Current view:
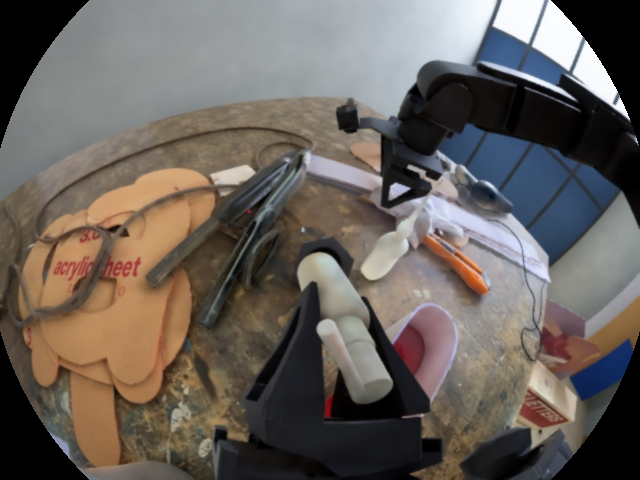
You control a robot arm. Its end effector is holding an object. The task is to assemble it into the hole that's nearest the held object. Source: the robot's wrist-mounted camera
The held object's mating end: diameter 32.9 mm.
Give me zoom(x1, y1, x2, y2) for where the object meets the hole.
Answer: zoom(210, 210, 430, 430)
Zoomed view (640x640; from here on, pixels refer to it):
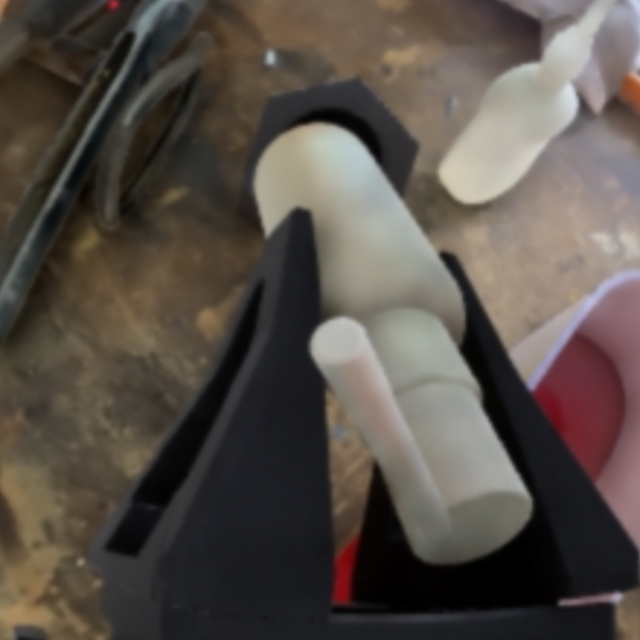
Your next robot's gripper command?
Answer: Tilt the object's rear end 8 deg left and 17 deg up in the image, pivoting on its leading end. Shift the object 6.0 mm right and 1.8 mm up in the image. Then slide it straight in.
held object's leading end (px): [313, 177]
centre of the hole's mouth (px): [331, 164]
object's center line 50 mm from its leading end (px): [356, 275]
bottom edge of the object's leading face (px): [310, 228]
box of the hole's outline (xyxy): [274, 108, 387, 220]
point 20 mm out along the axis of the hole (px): [337, 173]
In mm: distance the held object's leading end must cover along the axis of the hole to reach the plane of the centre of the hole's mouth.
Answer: Can't tell exactly from nearly end-on: probably 8 to 28 mm. A look from the side would help.
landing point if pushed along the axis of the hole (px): [311, 171]
